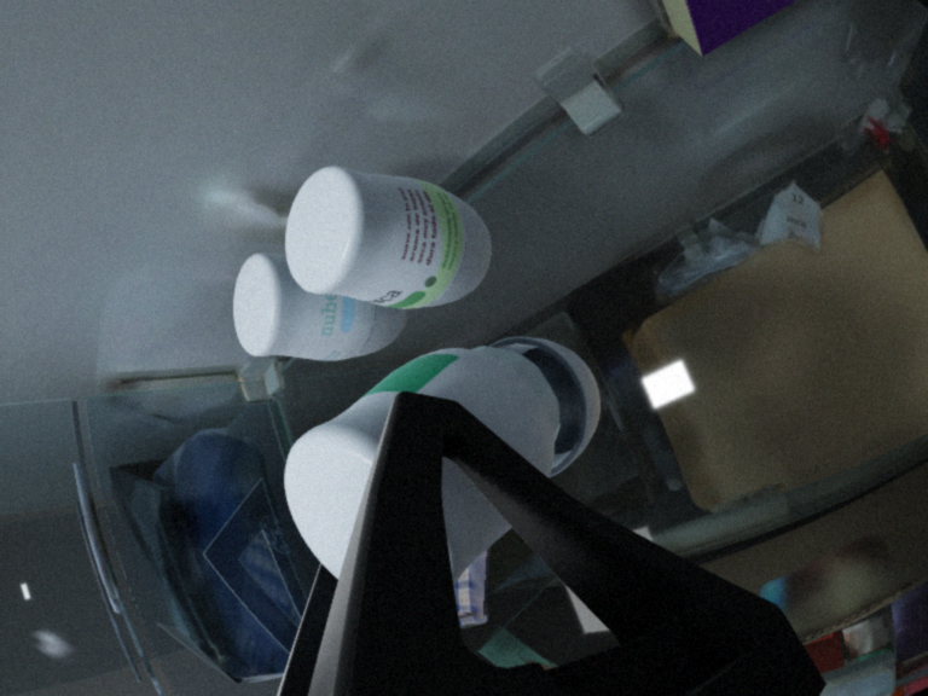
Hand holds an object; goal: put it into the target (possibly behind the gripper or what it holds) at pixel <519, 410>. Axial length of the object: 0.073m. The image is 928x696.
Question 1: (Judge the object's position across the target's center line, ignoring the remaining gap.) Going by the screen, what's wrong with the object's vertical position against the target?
It's high
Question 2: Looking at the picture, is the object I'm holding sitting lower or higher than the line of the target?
higher
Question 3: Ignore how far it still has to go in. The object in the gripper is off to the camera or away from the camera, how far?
Away from the camera, 1.4 mm.
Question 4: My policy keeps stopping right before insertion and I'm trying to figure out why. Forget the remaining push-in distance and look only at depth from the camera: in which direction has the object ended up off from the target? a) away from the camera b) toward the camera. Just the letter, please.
a
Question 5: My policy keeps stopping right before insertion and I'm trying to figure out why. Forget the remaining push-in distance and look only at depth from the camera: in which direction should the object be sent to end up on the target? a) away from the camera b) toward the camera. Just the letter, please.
b
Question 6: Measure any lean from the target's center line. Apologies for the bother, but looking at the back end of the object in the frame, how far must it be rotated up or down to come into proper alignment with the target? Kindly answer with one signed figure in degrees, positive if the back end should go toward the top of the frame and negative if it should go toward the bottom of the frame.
+13°
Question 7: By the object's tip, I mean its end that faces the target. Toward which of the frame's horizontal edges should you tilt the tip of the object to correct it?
Toward the bottom edge
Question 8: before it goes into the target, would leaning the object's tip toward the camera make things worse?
no
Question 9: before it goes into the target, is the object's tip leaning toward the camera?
no
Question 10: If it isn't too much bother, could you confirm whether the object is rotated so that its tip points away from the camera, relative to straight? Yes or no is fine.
Yes
